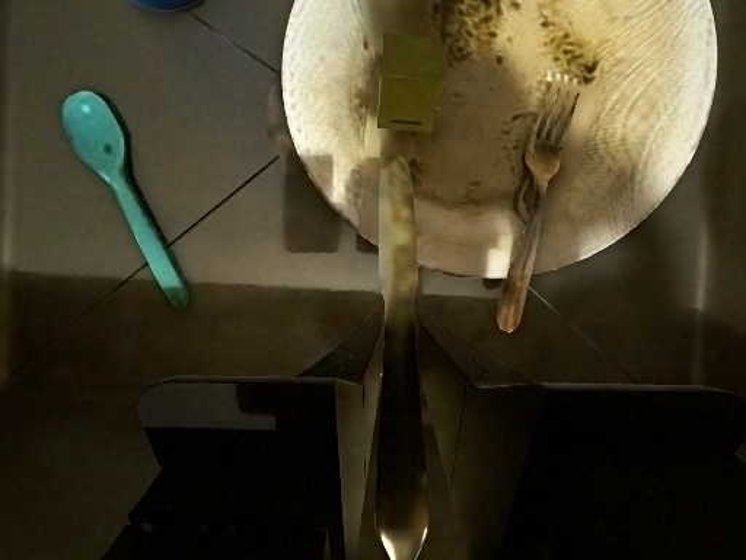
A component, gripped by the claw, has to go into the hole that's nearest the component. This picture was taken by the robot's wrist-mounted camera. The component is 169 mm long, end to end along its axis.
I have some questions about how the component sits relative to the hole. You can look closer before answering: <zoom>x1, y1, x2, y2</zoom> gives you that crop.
<zoom>280, 90, 450, 260</zoom>
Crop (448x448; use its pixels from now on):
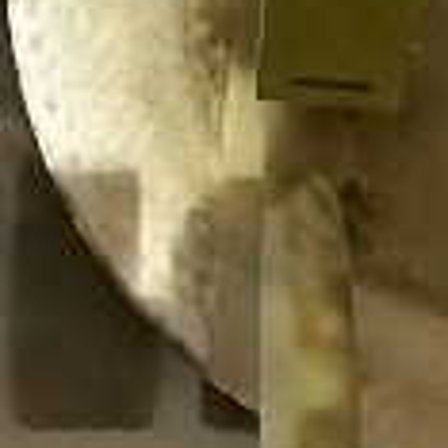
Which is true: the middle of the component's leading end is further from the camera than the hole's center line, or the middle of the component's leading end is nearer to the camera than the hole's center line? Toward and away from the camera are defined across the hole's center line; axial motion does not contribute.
Further
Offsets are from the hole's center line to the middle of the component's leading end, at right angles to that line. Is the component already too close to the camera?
No
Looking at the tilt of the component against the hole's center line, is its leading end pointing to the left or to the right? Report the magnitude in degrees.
0°
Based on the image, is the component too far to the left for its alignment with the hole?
Yes
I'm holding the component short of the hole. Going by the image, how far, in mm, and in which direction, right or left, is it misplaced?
6 mm, left
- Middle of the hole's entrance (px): [331, 84]
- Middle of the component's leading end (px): [303, 169]
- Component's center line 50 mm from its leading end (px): [305, 366]
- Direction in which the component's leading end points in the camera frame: [0.03, -0.91, 0.41]
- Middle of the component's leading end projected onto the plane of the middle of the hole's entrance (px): [303, 93]
